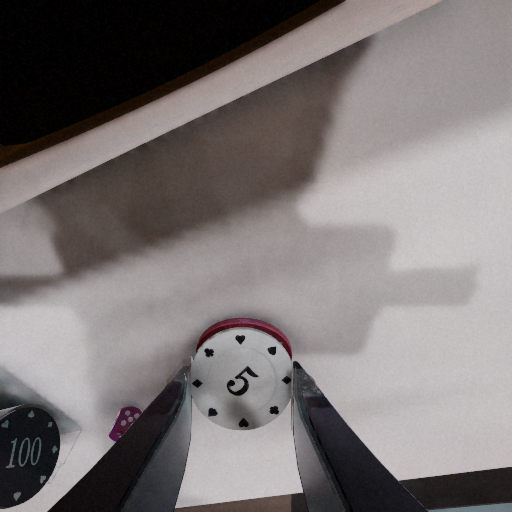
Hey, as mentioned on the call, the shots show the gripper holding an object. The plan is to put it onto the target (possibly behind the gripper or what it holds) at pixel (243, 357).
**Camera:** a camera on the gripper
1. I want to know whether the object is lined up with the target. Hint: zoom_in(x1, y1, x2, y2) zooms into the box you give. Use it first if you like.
zoom_in(130, 260, 320, 450)
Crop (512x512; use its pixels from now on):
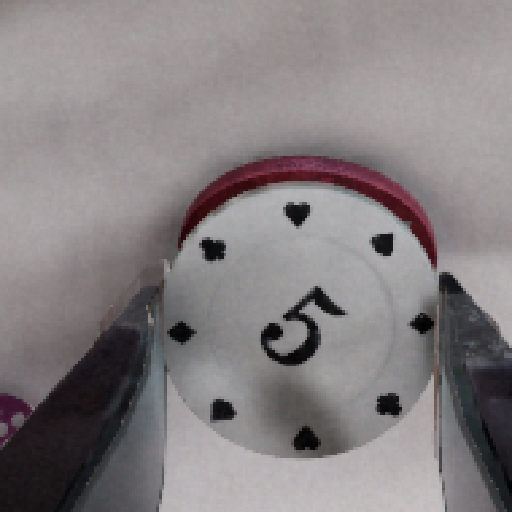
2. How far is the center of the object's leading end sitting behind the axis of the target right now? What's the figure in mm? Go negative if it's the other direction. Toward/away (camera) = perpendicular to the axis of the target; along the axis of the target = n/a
-0.4
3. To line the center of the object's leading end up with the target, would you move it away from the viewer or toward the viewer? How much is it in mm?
away, 0.4 mm
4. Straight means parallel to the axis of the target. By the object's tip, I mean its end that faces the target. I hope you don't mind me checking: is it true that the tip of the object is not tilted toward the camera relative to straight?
Yes
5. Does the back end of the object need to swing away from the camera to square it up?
Yes
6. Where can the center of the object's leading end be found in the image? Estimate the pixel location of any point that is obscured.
(301, 314)
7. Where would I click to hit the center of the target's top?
(307, 263)
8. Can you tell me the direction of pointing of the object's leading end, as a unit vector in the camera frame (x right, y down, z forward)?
[-0.01, -0.09, 1.00]
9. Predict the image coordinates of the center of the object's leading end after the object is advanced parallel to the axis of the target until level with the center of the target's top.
(305, 261)
